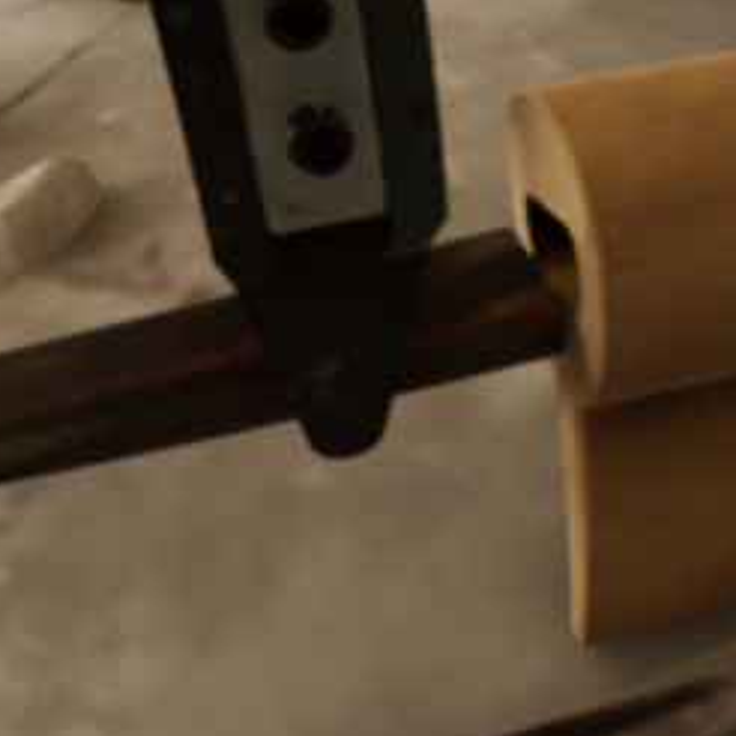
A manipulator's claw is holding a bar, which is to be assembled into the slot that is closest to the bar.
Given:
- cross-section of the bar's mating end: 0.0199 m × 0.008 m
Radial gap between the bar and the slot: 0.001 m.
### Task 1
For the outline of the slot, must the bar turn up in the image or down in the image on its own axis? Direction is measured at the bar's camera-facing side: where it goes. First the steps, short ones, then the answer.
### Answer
Across its leading end, its midline runs from (533, 258) to (535, 314)
Matched to the slot, that would run from (530, 254) to (539, 318)
So it's rolled about 15° down in the image
Final answer: Up
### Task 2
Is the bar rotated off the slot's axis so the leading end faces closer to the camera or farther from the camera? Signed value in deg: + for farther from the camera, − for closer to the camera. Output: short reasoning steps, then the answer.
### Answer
If it were straight, the bar would be seen about 78° from end-on
It's seen about 73° from end-on
Its back end leans 78 - 73 = 5° closer to the camera, so its leading end points farther from the camera
Final answer: 5
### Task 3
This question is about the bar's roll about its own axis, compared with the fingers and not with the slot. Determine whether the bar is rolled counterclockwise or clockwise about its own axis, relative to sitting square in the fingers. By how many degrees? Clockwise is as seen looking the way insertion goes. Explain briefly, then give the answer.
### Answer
Across its leading end, its midline runs from (533, 258) to (535, 314)
Square in the fingers, that would run from (533, 258) to (536, 314)
So it's rolled about 1° clockwise
Final answer: 1° clockwise
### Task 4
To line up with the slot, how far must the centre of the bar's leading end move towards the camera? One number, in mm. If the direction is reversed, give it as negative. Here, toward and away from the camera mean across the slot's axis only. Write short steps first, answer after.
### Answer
Leading end at (535, 286), slot at (551, 249)
Gap along the axis ≈ 2.3 mm
Pushed straight in, it lands at (553, 283)
Its miss has a component of 5.5 px farther from the camera
Scale that way ≈ 1.89 px/mm
Offset = 5.5 / 1.89 = 2.9 mm
Final answer: 2.9
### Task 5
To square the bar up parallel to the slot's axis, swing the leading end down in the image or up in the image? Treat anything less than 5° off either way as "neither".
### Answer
neither
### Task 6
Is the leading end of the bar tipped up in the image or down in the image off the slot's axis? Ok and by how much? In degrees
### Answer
2° up
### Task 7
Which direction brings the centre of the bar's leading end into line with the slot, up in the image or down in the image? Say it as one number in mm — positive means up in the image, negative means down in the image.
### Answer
3.8
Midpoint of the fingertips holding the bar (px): (333, 398)
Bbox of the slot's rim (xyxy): [525, 193, 581, 312]
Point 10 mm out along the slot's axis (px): (471, 266)
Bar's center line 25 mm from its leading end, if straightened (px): (334, 328)
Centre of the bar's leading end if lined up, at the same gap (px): (533, 253)
